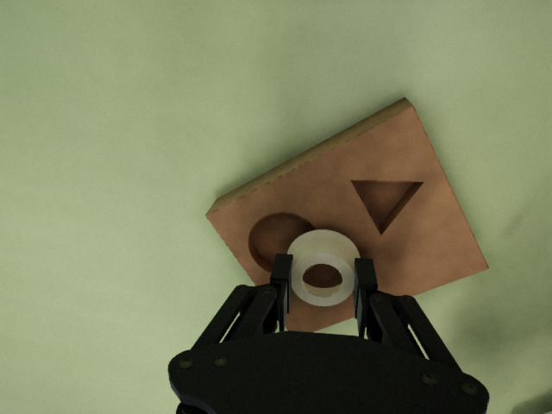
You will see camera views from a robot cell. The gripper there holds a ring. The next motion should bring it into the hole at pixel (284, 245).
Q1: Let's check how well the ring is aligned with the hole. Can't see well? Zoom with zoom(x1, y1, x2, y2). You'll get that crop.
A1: zoom(180, 140, 430, 390)
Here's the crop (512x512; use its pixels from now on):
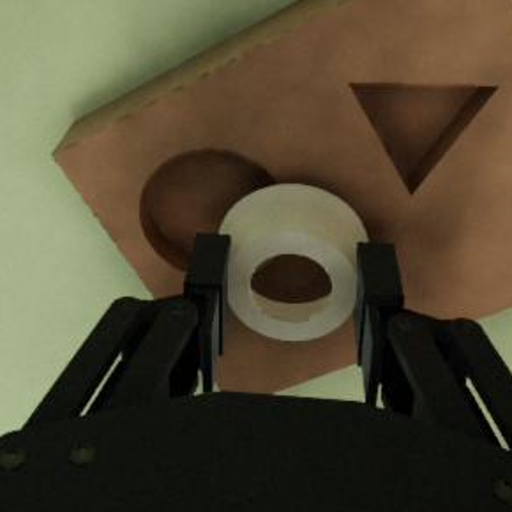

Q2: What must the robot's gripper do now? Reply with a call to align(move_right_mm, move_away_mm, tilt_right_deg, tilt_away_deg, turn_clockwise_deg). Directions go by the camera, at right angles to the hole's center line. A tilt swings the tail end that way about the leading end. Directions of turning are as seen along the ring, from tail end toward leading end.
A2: align(-19.8, -1.8, -1, 0, 0)

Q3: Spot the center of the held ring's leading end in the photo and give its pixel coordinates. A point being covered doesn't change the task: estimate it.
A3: [291, 249]

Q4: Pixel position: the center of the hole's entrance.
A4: [213, 217]

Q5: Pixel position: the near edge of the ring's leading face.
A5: [302, 183]

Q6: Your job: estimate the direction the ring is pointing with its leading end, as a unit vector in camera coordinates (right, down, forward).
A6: [0.13, -0.43, 0.90]

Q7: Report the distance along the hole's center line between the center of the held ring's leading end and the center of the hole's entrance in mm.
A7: 6 mm

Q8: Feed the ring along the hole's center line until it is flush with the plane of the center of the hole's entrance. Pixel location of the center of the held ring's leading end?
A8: [292, 234]

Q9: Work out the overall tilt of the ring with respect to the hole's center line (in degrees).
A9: 1°
